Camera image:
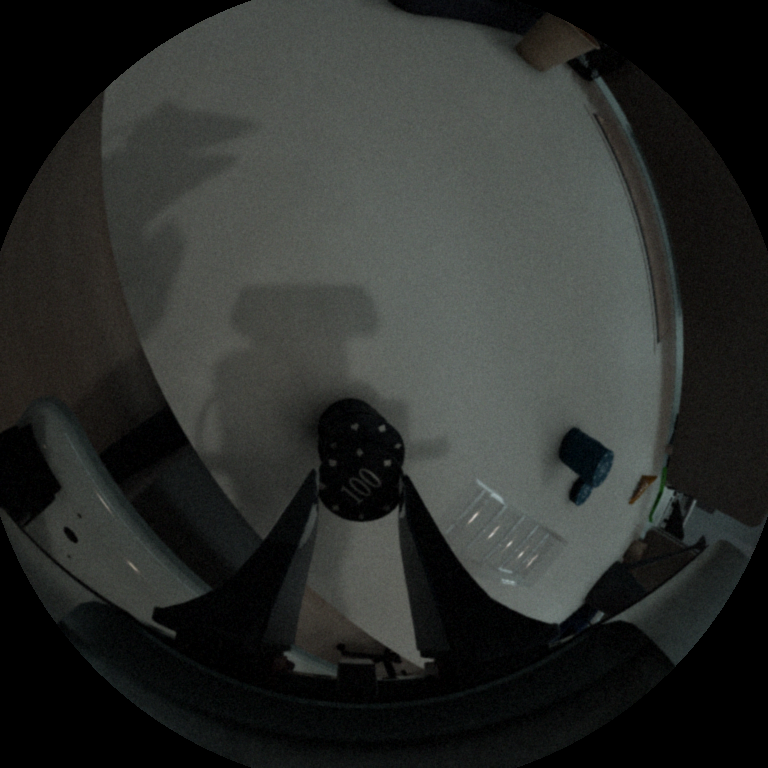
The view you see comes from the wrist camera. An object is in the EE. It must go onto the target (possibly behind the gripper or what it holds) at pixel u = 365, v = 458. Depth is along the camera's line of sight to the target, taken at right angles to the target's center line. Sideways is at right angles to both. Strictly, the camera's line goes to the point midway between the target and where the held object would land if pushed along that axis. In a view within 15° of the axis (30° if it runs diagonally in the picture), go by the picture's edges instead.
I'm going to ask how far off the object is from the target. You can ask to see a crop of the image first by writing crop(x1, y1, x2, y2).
crop(250, 410, 430, 590)
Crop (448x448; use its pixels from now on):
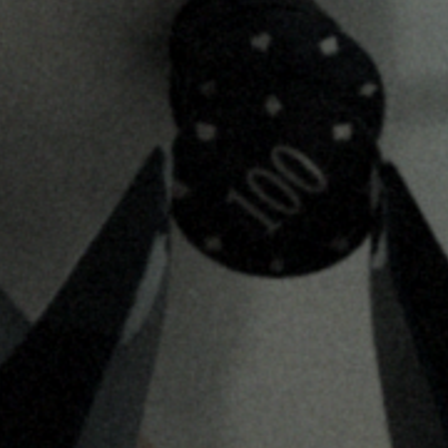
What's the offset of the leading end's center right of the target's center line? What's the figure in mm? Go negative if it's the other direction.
-6.8
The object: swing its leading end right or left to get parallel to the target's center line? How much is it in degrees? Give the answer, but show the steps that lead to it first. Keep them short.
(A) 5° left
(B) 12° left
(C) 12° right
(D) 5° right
Leading end at (275,182)
10 mm back along its center line: (274,212)
If it were straight, that would be at (288,213)
The difference has a component of 12.2 px left
At about 6.09 px/mm, that's 12.2 / 6.09 = 2.0 mm
Its rear end leans asin(2.0 / 10) = 12° that way, so its leading end points right
=> B
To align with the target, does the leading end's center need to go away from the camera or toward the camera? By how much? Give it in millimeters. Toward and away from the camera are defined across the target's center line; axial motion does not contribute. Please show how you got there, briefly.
Leading end at (275,182), target at (287,120)
Gap along the axis ≈ 8.4 mm
Pushed straight on, it lands at (265,160)
Its miss has a component of 26.6 px away from the camera
Scale that way ≈ 4.62 px/mm
Offset = 26.6 / 4.62 = 5.8 mm
=> toward, 5.8 mm
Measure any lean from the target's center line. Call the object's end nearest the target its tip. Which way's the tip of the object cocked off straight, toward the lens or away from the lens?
Away
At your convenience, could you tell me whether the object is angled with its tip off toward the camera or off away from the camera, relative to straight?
Away
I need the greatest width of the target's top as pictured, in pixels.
208 px
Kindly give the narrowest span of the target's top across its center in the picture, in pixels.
179 px
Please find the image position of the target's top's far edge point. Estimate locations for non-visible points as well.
(323,197)
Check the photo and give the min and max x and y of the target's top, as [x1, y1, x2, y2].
[182, 21, 385, 208]
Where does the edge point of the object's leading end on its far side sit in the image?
(314,264)
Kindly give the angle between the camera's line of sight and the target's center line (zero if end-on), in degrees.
30°
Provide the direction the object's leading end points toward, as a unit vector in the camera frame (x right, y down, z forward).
[-0.06, -0.15, 0.99]
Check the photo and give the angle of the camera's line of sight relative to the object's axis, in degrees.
29°
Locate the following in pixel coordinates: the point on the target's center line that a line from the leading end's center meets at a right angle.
(298,141)
